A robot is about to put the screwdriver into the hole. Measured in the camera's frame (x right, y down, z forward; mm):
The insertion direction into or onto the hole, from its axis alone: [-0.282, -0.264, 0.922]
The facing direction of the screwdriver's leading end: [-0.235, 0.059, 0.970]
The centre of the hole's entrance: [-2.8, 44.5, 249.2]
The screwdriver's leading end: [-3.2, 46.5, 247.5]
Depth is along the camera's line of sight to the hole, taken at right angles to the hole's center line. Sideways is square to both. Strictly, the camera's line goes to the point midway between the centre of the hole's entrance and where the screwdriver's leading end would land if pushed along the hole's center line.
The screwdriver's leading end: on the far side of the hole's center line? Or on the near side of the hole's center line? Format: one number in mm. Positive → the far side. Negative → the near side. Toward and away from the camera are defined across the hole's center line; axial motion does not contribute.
+0.8
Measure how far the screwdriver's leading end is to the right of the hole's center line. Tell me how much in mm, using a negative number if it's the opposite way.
-1.7
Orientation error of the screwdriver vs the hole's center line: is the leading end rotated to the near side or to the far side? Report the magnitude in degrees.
18° to the far side
